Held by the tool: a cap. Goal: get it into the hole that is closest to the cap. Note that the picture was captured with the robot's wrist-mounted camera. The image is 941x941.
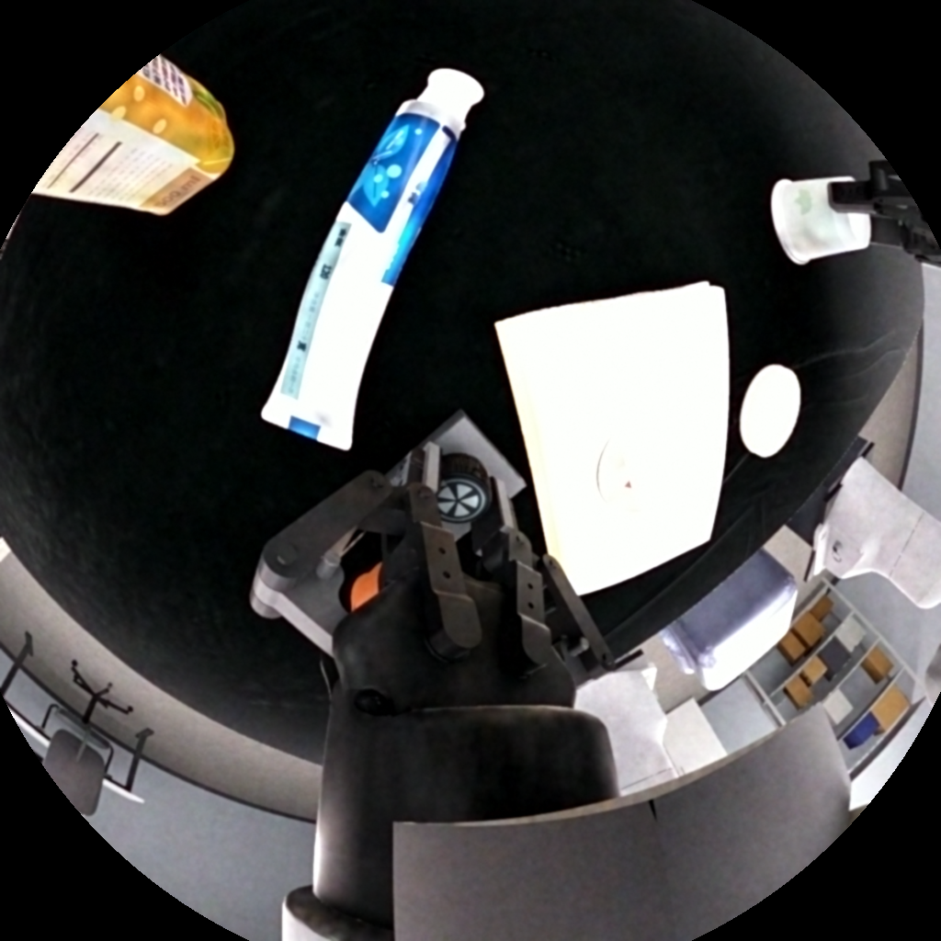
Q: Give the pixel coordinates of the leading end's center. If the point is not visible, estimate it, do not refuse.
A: (457, 479)
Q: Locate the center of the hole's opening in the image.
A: (455, 483)
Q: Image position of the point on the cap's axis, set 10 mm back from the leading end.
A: (457, 492)
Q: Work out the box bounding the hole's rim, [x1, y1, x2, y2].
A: [422, 452, 488, 511]
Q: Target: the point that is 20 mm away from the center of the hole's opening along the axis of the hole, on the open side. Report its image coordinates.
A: (460, 502)
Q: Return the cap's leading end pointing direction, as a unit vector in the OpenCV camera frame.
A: [-0.04, -0.57, 0.82]
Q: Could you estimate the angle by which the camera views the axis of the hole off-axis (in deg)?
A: 29.0
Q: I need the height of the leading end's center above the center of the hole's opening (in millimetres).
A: 15
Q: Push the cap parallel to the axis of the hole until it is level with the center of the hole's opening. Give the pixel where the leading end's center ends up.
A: (453, 466)
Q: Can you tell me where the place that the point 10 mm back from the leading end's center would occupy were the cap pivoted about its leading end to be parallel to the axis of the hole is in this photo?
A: (460, 489)
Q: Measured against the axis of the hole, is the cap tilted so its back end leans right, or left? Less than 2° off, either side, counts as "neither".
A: Left
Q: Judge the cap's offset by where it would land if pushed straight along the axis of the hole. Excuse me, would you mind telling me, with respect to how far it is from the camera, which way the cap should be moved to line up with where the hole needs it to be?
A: Farther from the camera
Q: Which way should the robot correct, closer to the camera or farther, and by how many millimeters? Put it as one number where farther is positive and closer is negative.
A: +10 mm
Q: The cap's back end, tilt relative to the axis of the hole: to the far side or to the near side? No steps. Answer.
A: Far side
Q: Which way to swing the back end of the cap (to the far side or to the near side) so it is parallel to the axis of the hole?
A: Near side
